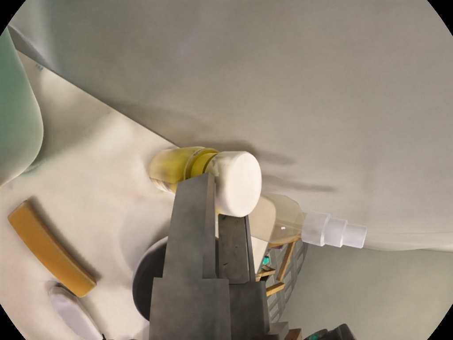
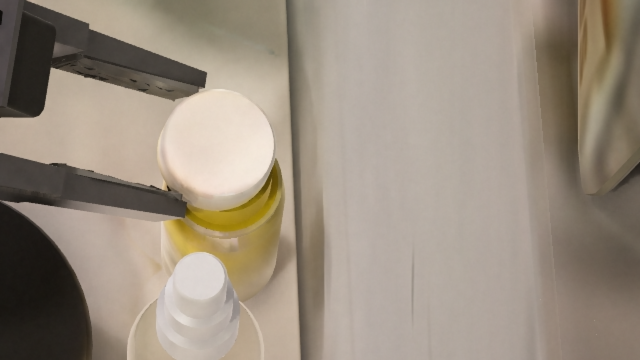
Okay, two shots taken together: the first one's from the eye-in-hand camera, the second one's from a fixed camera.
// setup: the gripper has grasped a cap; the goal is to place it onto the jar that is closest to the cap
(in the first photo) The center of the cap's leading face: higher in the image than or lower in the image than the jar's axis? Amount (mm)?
Lower, 2.8 mm

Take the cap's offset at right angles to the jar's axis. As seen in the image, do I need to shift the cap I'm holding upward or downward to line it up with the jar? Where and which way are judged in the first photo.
upward

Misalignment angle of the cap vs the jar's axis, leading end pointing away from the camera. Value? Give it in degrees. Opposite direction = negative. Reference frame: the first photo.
-9

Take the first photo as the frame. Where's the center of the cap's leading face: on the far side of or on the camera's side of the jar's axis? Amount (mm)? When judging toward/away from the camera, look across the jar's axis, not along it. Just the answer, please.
Camera's side, 2.4 mm
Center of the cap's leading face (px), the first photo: x=224, y=182
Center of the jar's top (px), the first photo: x=221, y=177
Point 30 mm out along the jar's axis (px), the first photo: x=268, y=182
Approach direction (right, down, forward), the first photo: [-0.68, -0.05, 0.73]
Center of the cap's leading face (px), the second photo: x=214, y=155
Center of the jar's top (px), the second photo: x=225, y=167
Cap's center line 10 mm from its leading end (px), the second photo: x=218, y=146
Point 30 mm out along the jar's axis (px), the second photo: x=229, y=126
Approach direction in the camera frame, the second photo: [-0.06, 0.36, 0.93]
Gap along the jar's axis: 5.2 mm
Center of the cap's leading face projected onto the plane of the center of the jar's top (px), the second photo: x=213, y=162
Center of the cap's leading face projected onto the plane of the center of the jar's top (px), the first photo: x=217, y=181

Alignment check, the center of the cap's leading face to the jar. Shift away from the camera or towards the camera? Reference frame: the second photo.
Towards
